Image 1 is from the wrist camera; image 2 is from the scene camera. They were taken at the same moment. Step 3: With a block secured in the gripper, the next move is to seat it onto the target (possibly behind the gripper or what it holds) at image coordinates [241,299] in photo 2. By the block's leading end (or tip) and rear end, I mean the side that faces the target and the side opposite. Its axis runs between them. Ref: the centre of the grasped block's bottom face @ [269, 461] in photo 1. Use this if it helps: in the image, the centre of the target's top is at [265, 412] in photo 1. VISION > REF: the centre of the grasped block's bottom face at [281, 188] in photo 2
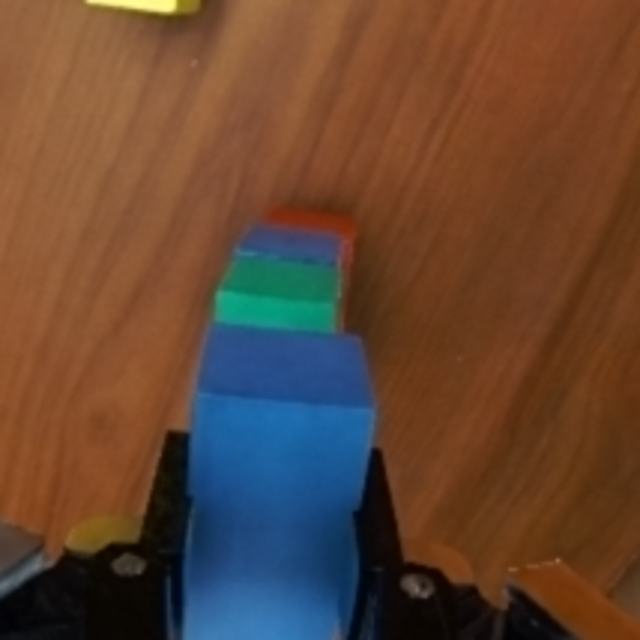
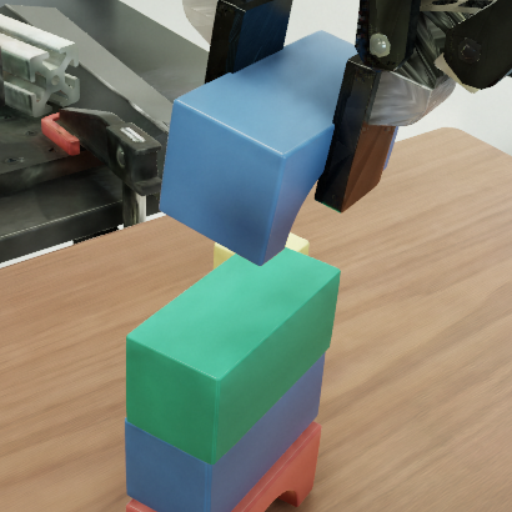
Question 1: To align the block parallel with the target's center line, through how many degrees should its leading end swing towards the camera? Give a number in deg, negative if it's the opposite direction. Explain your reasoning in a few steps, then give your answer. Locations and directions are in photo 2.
If it were straight, the block would be seen about 61° from end-on
It's seen about 57° from end-on
Its rear end leans 61 - 57 = 4° towards the camera, so its leading end points away from the camera
Answer: 4

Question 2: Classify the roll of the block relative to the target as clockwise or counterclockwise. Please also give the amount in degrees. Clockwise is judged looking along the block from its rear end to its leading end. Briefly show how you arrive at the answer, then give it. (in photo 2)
Across its leading end, its midline runs from [234, 163] to [330, 214]
Matched to the target, that would run from [233, 164] to [330, 214]
So it's rolled about 1° clockwise
Answer: clockwise, 1°

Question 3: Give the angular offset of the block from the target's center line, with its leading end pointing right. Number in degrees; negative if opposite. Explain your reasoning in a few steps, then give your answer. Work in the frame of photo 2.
Leading end at [281, 188]
20 mm back along its center line: [296, 119]
If it were straight, that would be at [288, 115]
The difference has a component of 8.4 px right
At about 4.25 px/mm, that's 8.4 / 4.25 = 2.0 mm
Its rear end leans asin(2.0 / 20) = 6° that way, so its leading end points left
Answer: -6

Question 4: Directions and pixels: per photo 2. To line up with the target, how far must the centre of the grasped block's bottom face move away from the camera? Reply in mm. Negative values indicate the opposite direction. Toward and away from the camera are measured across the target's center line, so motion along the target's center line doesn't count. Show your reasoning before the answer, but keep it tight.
Photo 2: leading end at [281, 188], target at [241, 299]
Photo 1: leading end at [269, 461], target at [265, 412]
Let g be the gap along the axis, d the offset away from photo 2's camera, and s the offset to the right in photo 2
s ≈ 7.9 mm
In photo 2 it looks 27.9 mm out along the axis: 0.81 g + 0.58 d - 0.01 s = 27.9
In photo 1 it looks 9.3 mm out along the axis: 0.49 g - 0.65 d - 0.58 s = 9.3
Solving: g = 32.4 mm, d = 3.0 mm
Answer: -3.0
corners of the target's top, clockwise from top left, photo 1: [214, 288], [338, 305], [310, 520], [202, 503]
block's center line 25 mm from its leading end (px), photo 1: [266, 538]
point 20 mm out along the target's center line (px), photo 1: [251, 454]
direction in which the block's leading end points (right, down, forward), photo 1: [-0.02, -0.30, 0.95]
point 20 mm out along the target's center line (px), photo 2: [245, 234]
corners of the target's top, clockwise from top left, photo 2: [122, 335], [258, 234], [344, 268], [219, 381]
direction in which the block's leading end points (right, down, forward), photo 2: [-0.23, 0.78, 0.58]
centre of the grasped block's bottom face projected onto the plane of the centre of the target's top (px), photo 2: [271, 294]
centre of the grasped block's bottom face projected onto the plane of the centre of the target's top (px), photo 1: [288, 391]

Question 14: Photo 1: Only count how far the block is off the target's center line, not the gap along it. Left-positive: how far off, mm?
-4.0 mm
